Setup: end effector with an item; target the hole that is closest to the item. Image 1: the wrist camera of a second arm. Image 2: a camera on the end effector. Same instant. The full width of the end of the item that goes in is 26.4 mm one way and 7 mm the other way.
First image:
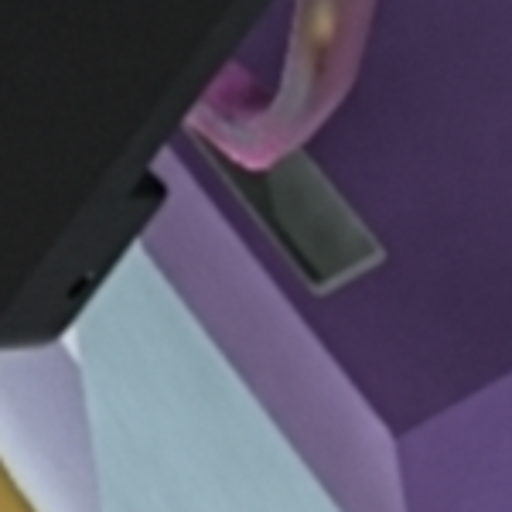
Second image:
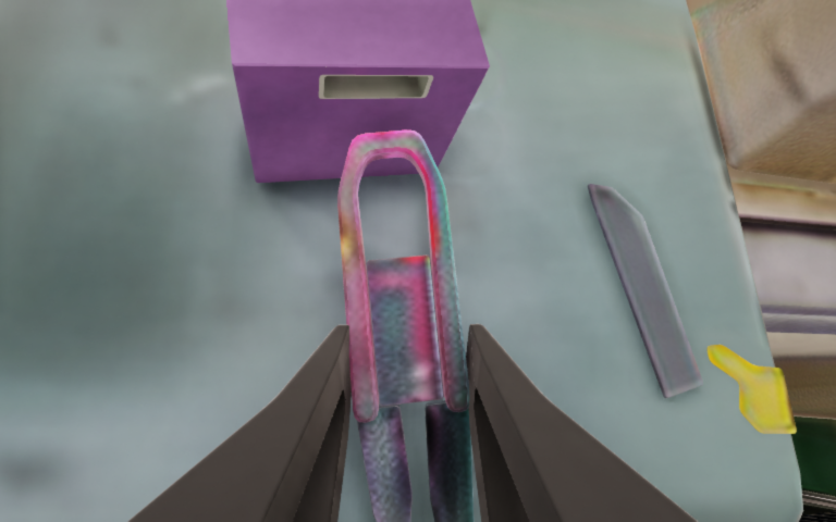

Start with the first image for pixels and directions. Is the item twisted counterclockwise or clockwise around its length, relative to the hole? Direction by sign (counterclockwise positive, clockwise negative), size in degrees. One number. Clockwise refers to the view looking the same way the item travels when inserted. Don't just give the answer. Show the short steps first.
Across its leading end, its midline runs from (174, 78) to (280, 165)
Matched to the hole, that would run from (188, 71) to (266, 172)
So it's rolled about 13° counterclockwise
Final answer: 13

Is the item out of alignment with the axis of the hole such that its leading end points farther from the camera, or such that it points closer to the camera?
Closer

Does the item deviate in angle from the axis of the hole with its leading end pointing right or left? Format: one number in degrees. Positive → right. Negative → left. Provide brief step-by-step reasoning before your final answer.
Leading end at (226, 121)
10 mm back along its center line: (239, 56)
If it were straight, that would be at (215, 66)
The difference has a component of 26.2 px right
At about 9.55 px/mm, that's 26.2 / 9.55 = 2.7 mm
Its rear end leans asin(2.7 / 10) = 16° that way, so its leading end points left
Final answer: -16

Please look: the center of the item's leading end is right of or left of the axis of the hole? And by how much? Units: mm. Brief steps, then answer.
Leading end at (226, 121), hole at (281, 187)
Gap along the axis ≈ 18.8 mm
Pushed straight in, it lands at (247, 219)
Its miss has a component of 39.9 px left
Scale that way ≈ 9.0 px/mm
Offset = 39.9 / 9.0 = 4.4 mm
Final answer: 4.4 mm left
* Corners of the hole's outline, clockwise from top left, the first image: (186, 125), (249, 89), (379, 250), (314, 288)
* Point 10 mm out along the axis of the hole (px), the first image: (271, 135)
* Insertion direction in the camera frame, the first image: [0.26, 0.49, 0.83]
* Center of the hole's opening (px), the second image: (376, 87)
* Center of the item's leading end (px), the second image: (386, 135)
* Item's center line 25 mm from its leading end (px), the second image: (395, 236)
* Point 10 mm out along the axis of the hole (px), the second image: (382, 118)
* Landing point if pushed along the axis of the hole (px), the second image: (373, 72)

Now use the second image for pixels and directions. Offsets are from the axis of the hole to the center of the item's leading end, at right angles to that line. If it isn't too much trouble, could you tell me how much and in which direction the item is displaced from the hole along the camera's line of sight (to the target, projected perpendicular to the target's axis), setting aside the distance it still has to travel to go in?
5.6 mm toward the camera

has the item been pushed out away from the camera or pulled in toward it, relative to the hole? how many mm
pulled in toward the camera, 5.6 mm

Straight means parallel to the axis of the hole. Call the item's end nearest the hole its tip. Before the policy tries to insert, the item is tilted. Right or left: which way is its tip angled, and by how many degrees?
Right, 6 degrees

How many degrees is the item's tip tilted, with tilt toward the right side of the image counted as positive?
6°
